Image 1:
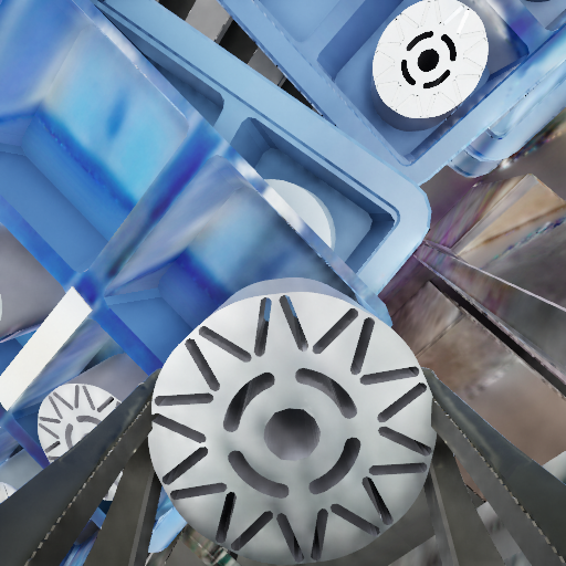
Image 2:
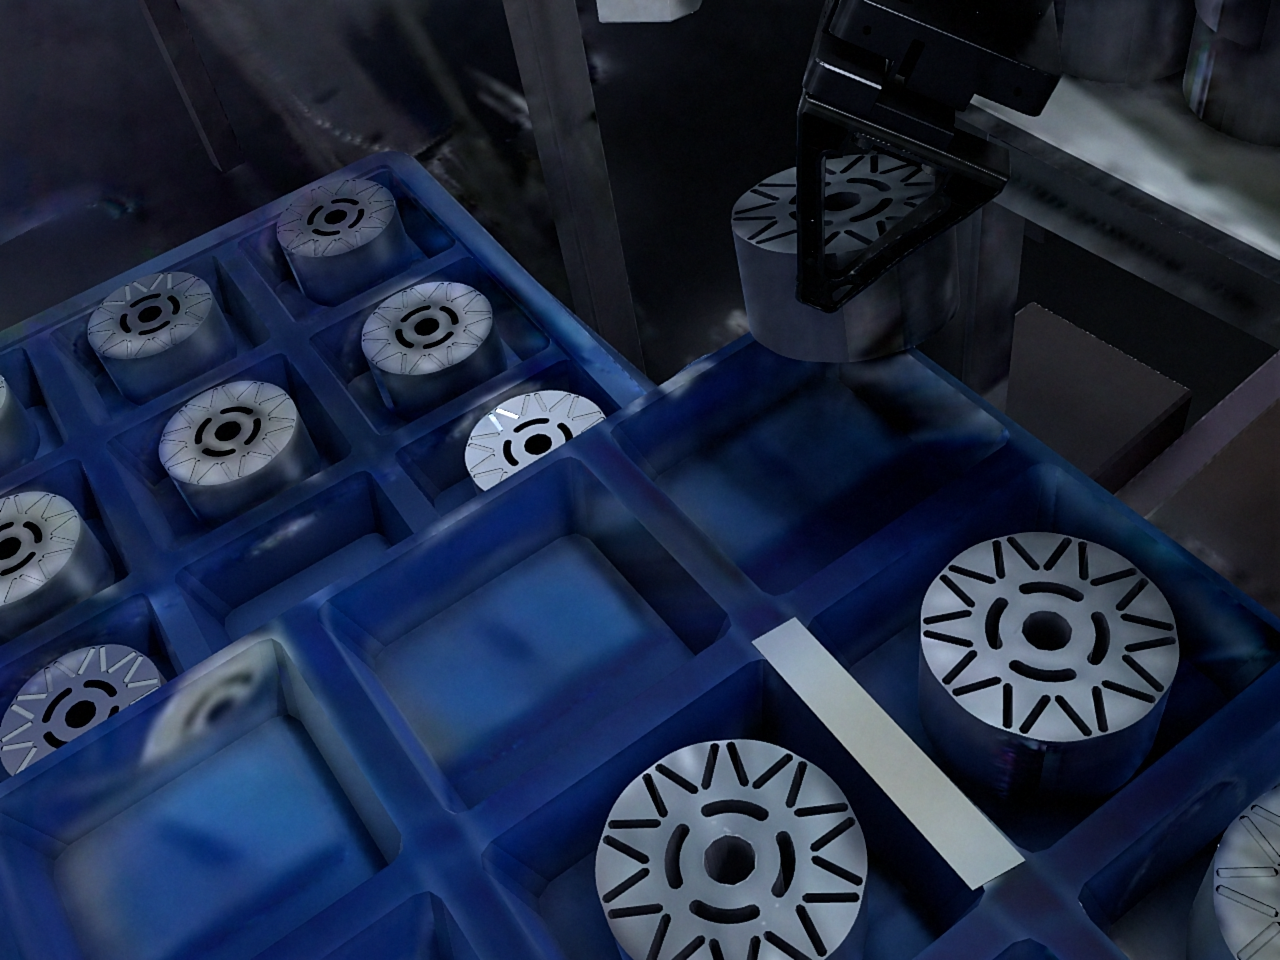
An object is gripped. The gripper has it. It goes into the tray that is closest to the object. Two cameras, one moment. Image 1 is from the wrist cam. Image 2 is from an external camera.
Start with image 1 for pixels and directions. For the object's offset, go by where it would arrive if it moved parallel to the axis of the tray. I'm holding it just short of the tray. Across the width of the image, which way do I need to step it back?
To the left.

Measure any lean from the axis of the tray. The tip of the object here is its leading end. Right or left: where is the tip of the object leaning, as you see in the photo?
left

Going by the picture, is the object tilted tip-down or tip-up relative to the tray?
tip-down

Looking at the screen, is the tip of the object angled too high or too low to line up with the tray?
Too low

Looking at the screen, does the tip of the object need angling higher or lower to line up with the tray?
Higher

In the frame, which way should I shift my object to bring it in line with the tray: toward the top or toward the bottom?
top

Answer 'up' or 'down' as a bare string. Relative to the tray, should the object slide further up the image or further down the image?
up
